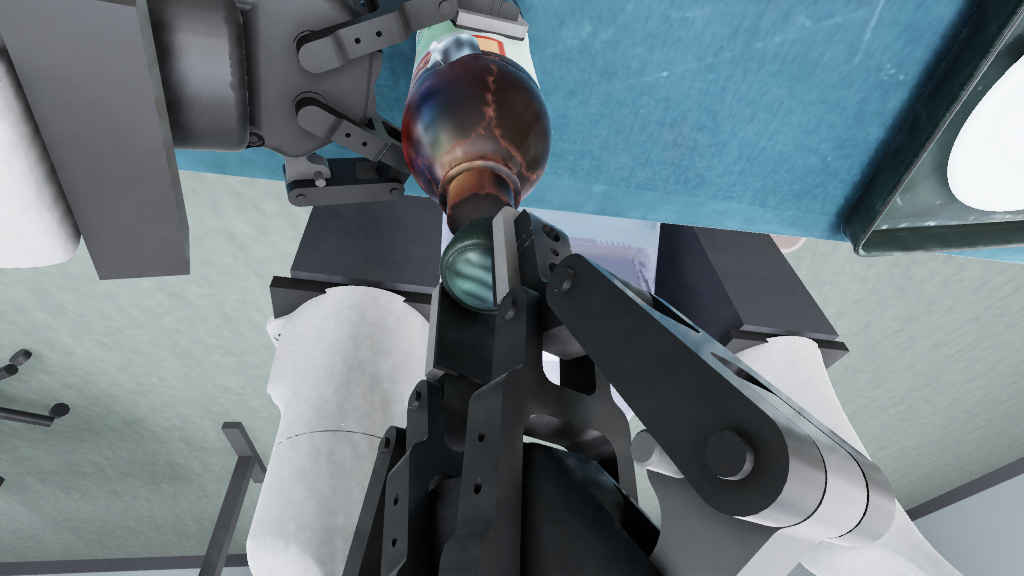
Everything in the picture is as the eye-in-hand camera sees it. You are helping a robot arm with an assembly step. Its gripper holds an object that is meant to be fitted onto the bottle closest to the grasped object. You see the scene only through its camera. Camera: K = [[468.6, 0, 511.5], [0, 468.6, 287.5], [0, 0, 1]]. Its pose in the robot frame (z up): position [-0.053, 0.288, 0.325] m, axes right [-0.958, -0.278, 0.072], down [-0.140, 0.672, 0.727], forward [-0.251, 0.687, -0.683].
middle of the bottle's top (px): (481, 220)
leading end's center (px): (494, 254)
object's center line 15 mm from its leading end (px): (482, 278)
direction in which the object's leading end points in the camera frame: [0.21, -0.55, 0.81]
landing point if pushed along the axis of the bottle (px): (491, 218)
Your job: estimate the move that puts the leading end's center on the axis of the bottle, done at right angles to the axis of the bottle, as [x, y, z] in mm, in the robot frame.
[3.6, 1.5, 0.0]
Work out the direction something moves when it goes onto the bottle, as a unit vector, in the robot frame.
[0.00, 0.00, -1.00]
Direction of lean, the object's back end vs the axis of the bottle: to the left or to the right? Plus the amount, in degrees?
left, 15.9 degrees
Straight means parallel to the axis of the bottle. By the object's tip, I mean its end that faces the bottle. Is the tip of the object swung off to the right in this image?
Yes.
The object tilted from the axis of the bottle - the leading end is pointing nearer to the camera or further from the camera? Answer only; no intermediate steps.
further
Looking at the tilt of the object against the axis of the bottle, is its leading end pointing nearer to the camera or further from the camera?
further
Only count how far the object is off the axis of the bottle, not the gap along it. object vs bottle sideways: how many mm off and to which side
3.9 mm, right
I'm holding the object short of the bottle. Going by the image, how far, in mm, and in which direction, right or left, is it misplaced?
3.9 mm, right
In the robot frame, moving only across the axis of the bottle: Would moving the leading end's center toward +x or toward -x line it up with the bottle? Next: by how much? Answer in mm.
+x, 3.6 mm
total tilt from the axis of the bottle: 20.2 degrees
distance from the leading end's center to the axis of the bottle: 3.9 mm
